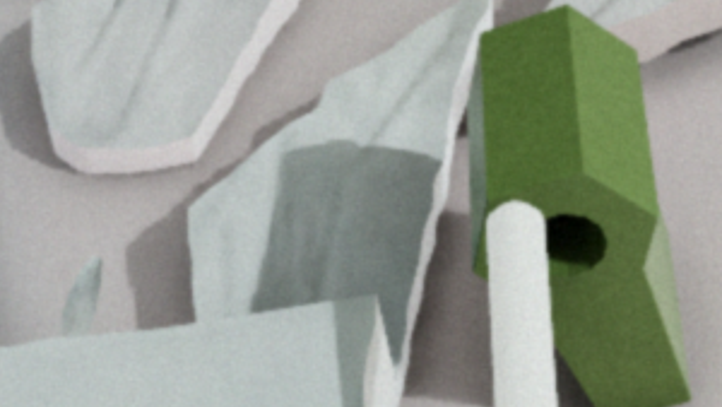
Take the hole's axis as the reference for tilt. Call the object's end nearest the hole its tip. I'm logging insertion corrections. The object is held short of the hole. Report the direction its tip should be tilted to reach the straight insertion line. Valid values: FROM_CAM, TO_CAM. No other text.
FROM_CAM

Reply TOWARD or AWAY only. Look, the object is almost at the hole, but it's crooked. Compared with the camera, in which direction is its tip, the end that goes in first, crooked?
TOWARD

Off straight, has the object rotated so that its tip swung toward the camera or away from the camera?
Toward the camera

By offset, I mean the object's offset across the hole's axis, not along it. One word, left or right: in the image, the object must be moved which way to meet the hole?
right

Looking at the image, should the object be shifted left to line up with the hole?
No

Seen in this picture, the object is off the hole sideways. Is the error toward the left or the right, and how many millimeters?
Toward the left, 5.9 mm

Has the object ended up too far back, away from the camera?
No

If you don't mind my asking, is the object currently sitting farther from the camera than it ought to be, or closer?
closer

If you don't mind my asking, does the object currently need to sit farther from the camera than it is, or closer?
farther
